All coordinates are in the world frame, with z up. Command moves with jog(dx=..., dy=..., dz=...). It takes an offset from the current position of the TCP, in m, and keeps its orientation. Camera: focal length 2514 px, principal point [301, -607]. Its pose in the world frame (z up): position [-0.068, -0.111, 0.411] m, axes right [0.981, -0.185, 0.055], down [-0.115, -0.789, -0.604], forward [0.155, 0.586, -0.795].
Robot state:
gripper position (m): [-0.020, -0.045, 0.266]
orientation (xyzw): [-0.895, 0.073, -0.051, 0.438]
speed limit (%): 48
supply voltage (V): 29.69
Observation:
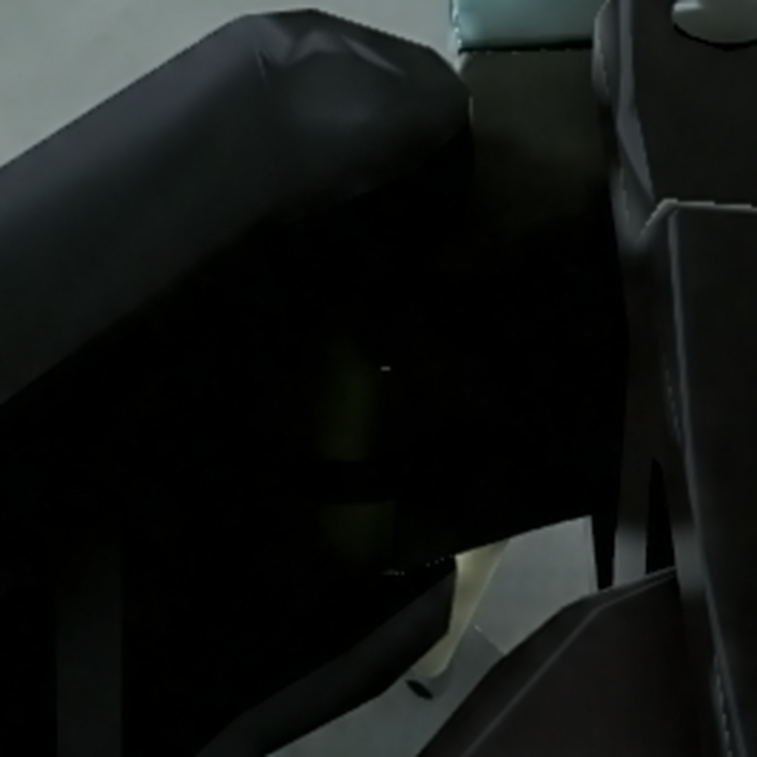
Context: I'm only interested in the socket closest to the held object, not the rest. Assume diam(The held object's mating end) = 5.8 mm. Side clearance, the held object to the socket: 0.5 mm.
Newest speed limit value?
48%
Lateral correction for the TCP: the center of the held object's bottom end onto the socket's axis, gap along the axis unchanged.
jog(dx=0.001, dy=-0.001, dz=0.000)
